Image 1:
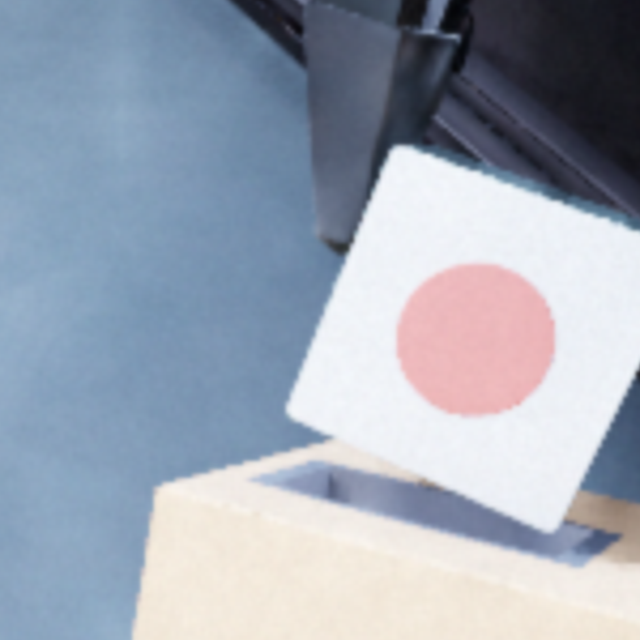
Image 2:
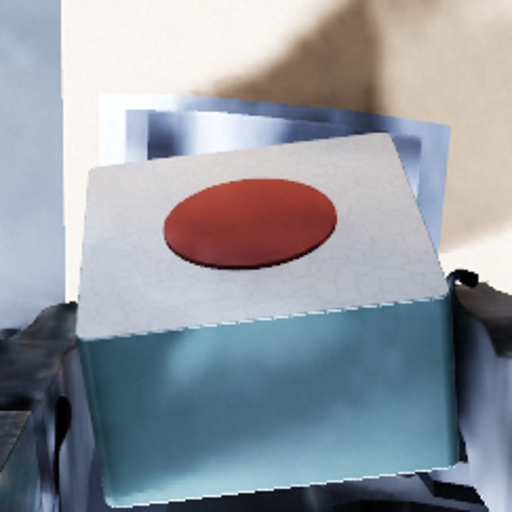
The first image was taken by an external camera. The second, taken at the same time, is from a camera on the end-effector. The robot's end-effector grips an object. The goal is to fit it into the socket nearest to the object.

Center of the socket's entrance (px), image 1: (433, 507)
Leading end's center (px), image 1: (430, 458)
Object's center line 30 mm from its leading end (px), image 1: (528, 238)
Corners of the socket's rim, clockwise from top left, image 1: (269, 484), (334, 465), (596, 530), (554, 559)
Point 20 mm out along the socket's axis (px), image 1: (464, 355)
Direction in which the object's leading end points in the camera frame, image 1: [-0.30, 0.88, 0.36]
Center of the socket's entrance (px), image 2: (267, 199)
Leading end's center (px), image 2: (247, 223)
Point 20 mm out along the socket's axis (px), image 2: (241, 278)
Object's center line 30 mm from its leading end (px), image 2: (266, 371)
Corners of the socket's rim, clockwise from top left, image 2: (124, 103), (422, 132), (408, 293), (124, 261)
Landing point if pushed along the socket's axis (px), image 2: (255, 199)
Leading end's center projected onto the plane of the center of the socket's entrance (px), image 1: (421, 504)
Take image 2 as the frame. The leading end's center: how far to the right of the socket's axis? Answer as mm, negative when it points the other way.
-1.4
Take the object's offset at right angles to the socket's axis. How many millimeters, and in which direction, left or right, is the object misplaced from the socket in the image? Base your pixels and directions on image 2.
1.4 mm, left
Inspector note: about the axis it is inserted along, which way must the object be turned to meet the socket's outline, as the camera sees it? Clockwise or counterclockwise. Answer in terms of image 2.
clockwise
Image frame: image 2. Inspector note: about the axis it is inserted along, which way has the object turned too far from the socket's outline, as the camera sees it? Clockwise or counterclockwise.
counterclockwise
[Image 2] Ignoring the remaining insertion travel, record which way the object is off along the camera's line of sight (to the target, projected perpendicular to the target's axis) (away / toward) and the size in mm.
Away, 0.6 mm
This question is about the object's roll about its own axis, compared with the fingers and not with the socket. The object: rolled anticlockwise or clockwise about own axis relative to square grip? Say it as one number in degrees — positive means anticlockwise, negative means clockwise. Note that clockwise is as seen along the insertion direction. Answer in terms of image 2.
5
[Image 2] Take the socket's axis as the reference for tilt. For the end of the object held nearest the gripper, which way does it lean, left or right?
right
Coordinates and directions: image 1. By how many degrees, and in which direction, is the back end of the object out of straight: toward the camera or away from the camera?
5°, toward the camera
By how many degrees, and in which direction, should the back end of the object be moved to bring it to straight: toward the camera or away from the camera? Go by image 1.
5°, away from the camera
